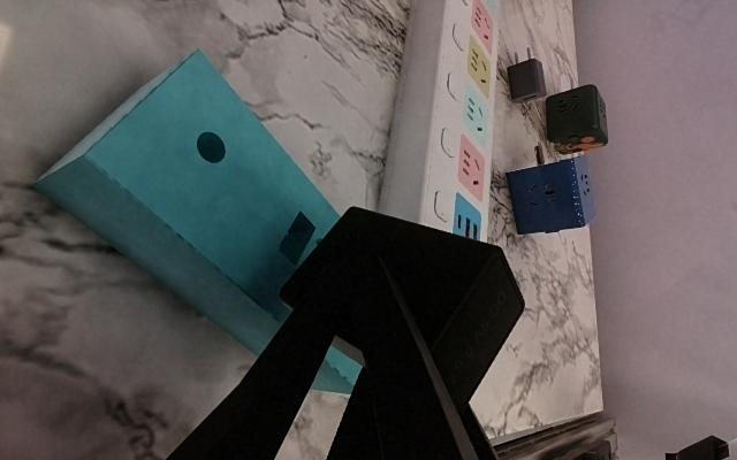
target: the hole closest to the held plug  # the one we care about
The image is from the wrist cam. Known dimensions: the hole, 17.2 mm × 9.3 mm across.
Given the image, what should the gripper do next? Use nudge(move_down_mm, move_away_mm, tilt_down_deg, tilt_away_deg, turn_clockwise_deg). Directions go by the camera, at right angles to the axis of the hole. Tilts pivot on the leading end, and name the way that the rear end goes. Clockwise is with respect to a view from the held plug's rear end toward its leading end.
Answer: nudge(-7.3, 5.2, -19, 10, 1)
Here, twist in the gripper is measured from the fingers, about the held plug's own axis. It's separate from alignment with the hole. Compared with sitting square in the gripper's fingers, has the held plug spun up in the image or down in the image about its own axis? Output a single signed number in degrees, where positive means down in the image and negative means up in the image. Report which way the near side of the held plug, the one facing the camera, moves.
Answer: 1
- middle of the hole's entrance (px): (297, 237)
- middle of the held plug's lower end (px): (306, 258)
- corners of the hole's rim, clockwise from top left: (300, 210), (316, 228), (295, 266), (277, 248)
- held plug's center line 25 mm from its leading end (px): (357, 282)
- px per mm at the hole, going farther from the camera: 2.2
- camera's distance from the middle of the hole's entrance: 15.5 cm
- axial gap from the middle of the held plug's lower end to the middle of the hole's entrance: 8 mm
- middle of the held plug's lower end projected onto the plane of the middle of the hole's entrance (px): (289, 260)
